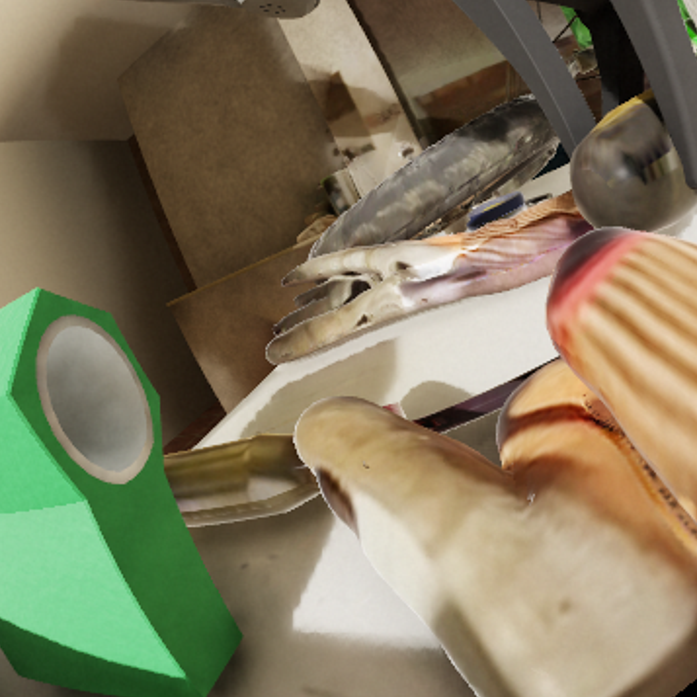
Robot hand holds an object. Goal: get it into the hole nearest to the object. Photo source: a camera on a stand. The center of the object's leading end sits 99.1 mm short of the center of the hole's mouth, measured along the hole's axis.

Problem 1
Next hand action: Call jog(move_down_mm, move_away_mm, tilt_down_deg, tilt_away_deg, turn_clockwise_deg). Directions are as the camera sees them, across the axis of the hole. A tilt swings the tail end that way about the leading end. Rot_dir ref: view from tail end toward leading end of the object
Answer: jog(-5.4, 3.7, 0, -1, 0)
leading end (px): (590, 201)
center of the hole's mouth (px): (101, 397)
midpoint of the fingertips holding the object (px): (657, 195)
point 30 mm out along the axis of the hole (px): (234, 344)
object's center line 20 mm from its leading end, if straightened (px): (647, 165)
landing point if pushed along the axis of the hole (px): (101, 428)
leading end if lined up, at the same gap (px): (567, 182)
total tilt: 0.9 degrees
